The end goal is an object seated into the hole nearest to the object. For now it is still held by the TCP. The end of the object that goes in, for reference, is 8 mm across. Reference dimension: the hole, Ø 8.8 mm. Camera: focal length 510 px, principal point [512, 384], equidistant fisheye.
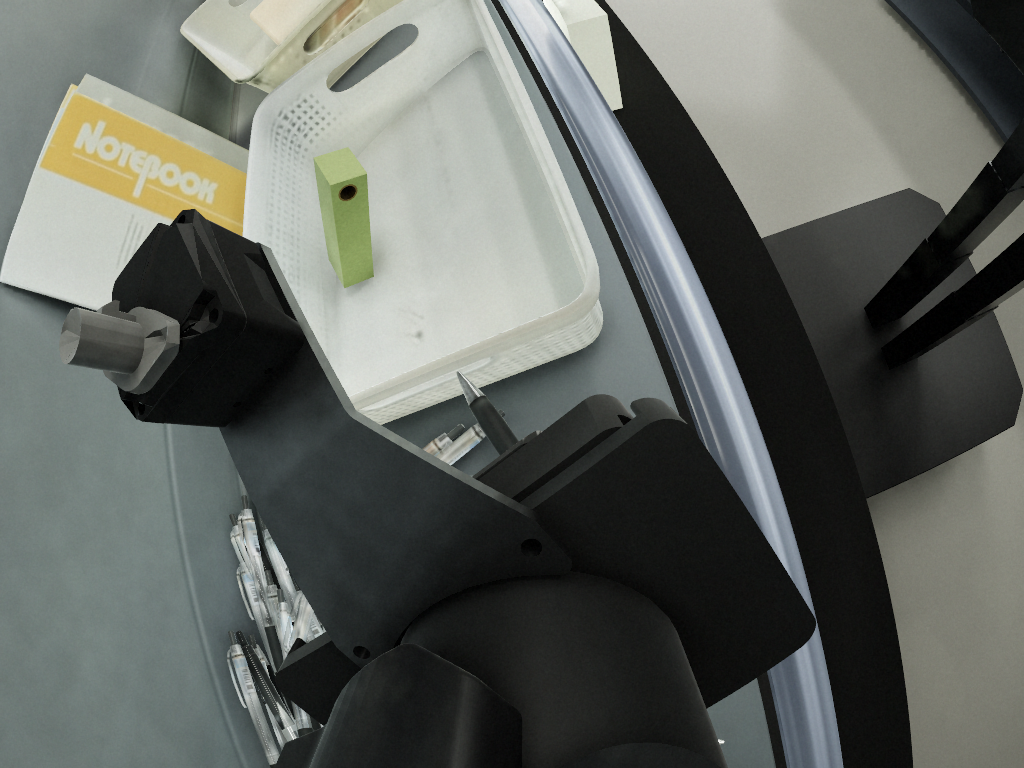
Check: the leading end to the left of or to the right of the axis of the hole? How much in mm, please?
Left, 2.9 mm
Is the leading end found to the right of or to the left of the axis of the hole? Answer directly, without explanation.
Left
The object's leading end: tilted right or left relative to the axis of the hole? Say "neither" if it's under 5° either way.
neither
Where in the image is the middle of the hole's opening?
[348, 192]
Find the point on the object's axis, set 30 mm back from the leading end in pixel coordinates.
[498, 432]
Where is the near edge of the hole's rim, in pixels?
[344, 187]
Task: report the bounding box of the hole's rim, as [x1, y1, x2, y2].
[340, 185, 355, 199]
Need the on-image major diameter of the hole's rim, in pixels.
17 px
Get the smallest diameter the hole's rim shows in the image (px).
12 px
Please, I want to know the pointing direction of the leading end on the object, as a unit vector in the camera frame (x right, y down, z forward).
[-0.55, -0.77, 0.33]
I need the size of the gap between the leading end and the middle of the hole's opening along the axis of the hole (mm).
124.2 mm
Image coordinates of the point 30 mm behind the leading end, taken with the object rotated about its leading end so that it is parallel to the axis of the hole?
[498, 432]
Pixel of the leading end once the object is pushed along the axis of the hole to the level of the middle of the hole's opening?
[342, 193]
